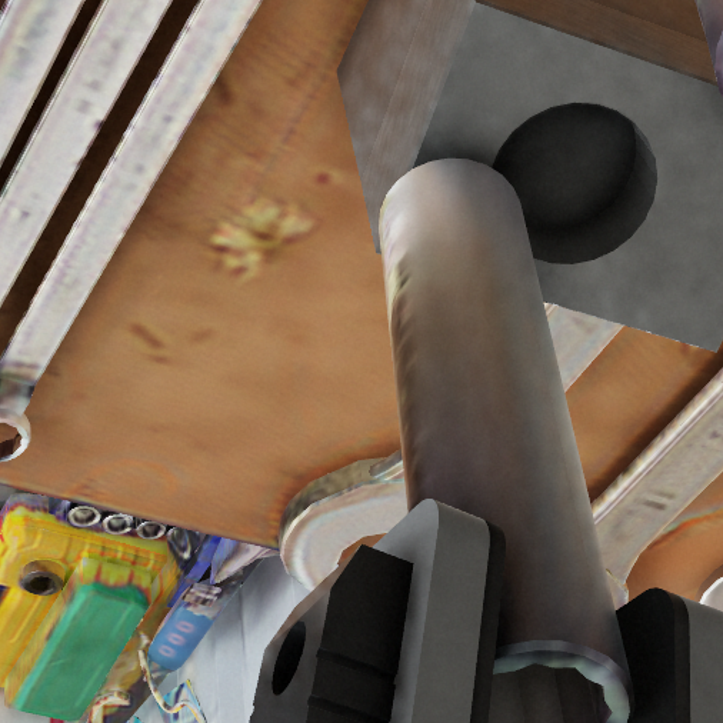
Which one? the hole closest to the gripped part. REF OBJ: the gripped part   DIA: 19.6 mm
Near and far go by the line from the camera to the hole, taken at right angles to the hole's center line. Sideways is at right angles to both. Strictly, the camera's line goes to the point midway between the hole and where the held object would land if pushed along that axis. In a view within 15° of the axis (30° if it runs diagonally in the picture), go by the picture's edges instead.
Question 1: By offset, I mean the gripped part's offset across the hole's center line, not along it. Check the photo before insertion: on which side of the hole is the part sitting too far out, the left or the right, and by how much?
The left, 17.3 mm
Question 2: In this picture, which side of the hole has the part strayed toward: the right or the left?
It has strayed toward the left.
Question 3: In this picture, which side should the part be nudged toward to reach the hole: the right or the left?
It should be nudged toward the right.
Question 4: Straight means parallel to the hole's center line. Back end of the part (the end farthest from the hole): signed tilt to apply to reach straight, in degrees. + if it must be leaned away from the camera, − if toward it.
-5.5°
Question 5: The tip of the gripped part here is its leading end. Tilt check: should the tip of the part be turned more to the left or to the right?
left
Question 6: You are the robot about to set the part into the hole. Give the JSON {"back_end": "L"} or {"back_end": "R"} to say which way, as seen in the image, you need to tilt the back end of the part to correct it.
{"back_end": "R"}
